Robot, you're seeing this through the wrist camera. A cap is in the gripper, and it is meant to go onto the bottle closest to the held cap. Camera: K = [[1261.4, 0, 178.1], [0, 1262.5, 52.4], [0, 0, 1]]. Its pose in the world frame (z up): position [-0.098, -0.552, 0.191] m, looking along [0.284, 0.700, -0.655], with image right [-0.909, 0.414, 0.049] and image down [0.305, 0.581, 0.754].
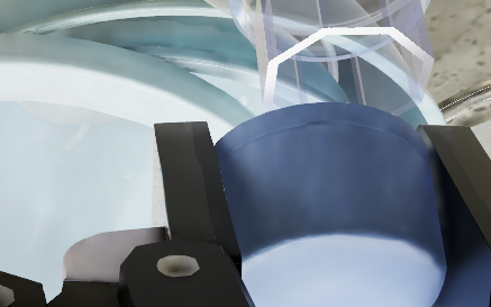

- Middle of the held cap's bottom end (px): (314,168)
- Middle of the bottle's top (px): (347,82)
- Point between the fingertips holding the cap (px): (306,189)
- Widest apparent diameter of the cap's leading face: 226 px
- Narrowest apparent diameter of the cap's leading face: 125 px
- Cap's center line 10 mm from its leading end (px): (322,233)
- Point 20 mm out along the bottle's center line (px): (368,201)
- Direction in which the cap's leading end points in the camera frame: [-0.03, -0.77, 0.63]
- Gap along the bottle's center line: 13.9 mm
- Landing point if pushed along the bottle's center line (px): (303,88)

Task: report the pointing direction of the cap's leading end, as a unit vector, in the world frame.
[-0.03, -0.02, -1.00]

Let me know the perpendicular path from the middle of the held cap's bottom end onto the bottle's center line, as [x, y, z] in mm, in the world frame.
[-6.0, 1.7, 0.0]

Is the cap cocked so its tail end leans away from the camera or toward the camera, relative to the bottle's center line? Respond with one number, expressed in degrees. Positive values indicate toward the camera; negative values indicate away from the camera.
-1.4

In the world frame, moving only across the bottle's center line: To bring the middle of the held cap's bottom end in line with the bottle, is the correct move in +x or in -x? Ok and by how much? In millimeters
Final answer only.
-x, 6.0 mm

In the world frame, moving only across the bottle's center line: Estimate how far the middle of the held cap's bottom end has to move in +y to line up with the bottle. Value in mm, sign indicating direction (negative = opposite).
1.7

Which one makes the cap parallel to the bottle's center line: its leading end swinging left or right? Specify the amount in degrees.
Left, 1.4 degrees

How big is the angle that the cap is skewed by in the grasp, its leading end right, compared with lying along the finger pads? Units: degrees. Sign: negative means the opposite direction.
0.6
